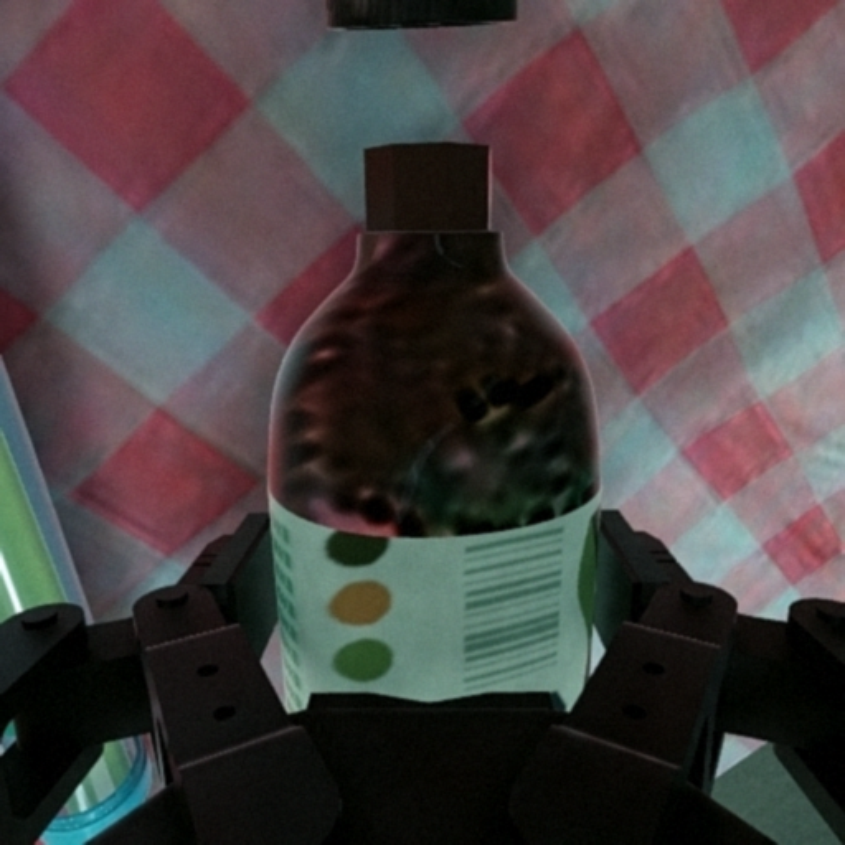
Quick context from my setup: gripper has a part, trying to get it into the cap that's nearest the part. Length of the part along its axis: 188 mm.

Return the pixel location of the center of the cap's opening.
(421, 26)
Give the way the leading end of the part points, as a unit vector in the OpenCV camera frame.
[-0.02, -0.96, -0.28]
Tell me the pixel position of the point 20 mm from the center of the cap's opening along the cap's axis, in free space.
(426, 166)
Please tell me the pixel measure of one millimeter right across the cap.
6.7
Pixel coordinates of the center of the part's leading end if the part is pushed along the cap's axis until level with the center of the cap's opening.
(425, 27)
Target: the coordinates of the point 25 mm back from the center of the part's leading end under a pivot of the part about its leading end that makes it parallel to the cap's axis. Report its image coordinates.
(433, 286)
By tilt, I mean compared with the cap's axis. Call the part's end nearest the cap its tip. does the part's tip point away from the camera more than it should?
yes
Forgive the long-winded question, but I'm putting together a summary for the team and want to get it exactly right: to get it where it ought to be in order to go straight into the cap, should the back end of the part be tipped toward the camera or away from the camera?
Away
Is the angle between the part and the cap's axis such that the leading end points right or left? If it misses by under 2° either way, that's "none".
none
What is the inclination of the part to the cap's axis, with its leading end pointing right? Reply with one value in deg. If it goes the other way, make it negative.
1
